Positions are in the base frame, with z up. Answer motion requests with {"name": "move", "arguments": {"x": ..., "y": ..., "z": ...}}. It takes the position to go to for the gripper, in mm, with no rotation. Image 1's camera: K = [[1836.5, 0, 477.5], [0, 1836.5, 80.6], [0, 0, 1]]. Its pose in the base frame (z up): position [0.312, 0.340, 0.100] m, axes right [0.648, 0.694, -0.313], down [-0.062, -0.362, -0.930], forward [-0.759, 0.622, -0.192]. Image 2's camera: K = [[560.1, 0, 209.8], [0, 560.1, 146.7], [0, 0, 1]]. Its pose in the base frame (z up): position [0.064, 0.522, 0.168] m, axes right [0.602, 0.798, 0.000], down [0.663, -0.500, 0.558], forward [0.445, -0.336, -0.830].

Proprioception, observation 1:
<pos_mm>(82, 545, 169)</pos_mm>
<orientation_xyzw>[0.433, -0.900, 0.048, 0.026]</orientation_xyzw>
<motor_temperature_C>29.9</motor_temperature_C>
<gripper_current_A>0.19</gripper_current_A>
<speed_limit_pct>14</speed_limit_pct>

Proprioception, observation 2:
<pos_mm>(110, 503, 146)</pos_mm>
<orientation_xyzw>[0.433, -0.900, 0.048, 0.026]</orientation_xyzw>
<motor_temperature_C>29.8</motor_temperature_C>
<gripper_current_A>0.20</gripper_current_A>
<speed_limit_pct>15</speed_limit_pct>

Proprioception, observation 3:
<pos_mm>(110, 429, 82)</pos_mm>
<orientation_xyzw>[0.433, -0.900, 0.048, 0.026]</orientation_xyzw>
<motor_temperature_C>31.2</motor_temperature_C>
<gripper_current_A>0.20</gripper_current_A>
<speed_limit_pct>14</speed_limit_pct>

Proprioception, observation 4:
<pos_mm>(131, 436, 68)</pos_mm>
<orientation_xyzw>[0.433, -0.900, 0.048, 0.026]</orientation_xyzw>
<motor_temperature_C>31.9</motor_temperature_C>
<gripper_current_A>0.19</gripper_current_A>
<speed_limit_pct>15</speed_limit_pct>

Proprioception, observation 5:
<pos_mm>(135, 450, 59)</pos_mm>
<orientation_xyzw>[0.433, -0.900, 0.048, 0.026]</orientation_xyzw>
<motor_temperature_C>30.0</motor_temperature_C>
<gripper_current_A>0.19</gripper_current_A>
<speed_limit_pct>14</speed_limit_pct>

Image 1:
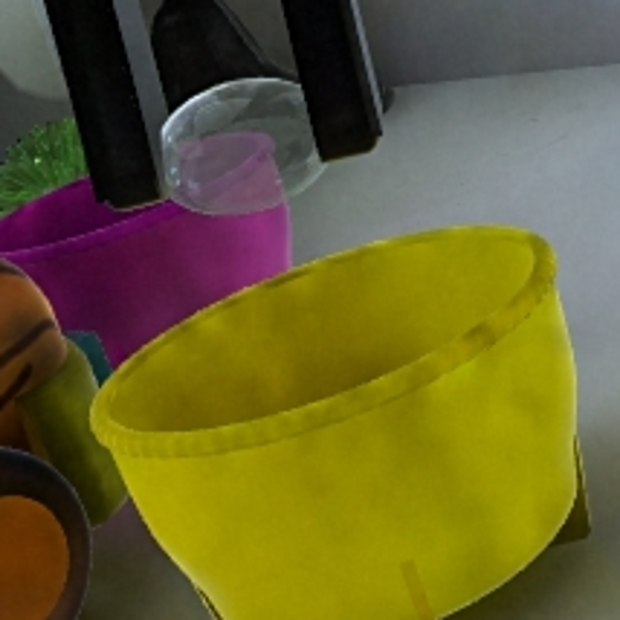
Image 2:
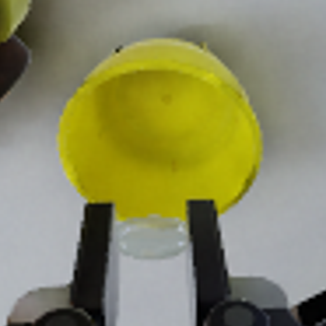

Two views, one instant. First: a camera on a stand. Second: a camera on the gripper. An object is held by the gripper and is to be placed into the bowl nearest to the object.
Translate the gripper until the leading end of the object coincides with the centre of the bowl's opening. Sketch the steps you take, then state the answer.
Now at (135, 450, 59)
Move by (-6, 5, -23)
x: 135 - 6 = 129
y: 450 + 5 = 455
z: 59 - 23 = 36
Answer: {"name": "move", "arguments": {"x": 129, "y": 455, "z": 36}}
